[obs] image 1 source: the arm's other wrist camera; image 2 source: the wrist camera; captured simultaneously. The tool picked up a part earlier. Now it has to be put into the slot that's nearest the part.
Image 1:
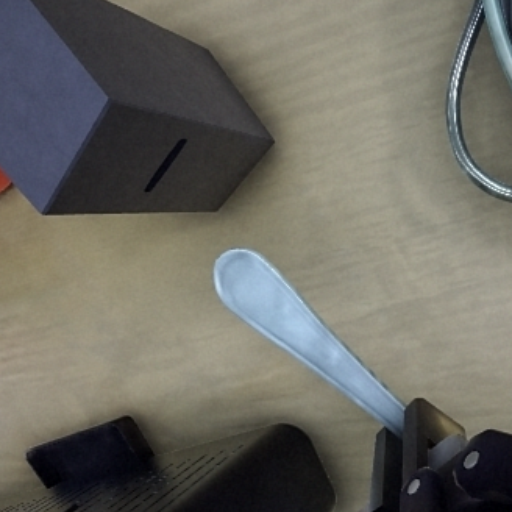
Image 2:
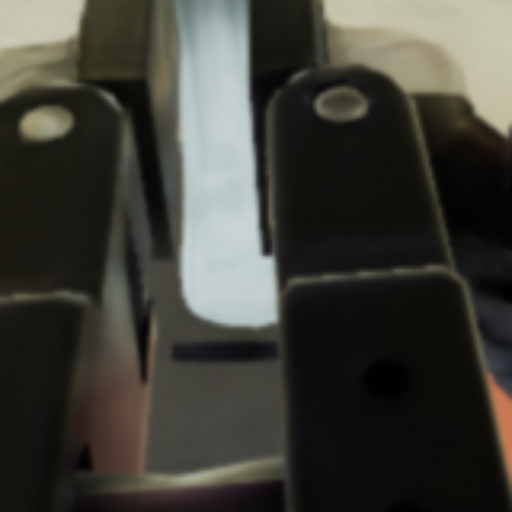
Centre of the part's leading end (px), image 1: [218, 259]
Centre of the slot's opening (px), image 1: [164, 166]
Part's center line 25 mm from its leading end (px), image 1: [285, 319]
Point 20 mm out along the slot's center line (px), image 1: [212, 226]
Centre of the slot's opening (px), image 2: [229, 351]
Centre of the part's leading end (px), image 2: [255, 320]
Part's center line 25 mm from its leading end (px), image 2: [245, 236]
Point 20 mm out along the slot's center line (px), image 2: [241, 302]
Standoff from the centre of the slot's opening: 30.1 mm
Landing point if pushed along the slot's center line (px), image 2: [236, 393]
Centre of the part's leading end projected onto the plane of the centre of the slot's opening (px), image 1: [143, 166]
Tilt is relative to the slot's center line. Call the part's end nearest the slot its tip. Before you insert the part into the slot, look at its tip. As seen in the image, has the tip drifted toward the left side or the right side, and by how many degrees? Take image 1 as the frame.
The left side, 10 degrees
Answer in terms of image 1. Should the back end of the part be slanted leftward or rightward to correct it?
It should be slanted leftward.
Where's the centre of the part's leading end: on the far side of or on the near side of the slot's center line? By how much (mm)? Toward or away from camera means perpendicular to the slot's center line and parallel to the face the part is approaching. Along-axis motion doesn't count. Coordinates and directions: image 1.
6.2 mm to the near side
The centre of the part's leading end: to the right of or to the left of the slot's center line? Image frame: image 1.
Left
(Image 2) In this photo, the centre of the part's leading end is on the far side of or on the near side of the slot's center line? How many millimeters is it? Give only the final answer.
7.2 mm to the near side
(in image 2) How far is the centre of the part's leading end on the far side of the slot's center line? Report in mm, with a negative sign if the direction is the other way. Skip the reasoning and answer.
-7.2
